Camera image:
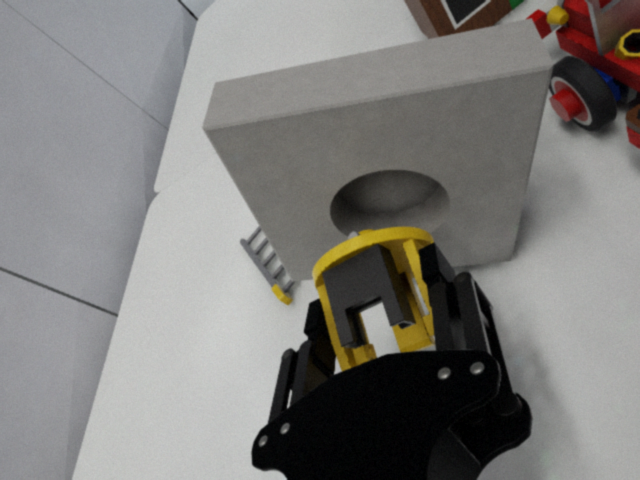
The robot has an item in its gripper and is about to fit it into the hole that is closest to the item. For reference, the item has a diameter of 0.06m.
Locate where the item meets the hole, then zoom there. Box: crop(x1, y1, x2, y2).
crop(250, 120, 570, 440)
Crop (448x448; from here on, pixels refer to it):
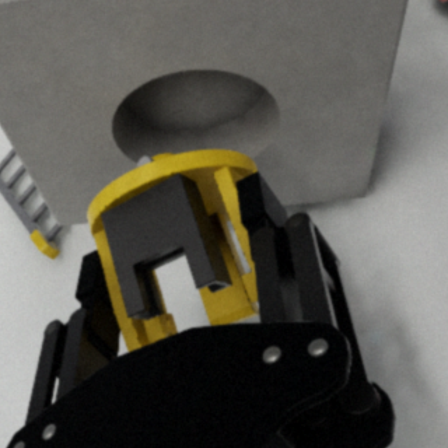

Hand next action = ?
Tilt the item's rear end 14° left and 8° closer to the camera, pivoting on its leading end. Shift the item 13.0 mm right and 3.0 mm farther from the camera. Then guide it straight in.

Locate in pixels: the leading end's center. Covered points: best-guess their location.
(160, 162)

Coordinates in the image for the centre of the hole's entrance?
(194, 128)

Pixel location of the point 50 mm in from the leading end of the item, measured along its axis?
(204, 295)

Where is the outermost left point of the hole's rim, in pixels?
(112, 133)

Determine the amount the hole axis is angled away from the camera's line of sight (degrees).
51°

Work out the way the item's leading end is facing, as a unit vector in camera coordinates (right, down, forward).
[-0.23, -0.85, 0.47]

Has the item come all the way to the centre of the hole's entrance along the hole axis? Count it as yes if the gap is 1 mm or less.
No

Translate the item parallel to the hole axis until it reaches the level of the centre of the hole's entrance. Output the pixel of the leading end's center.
(159, 125)
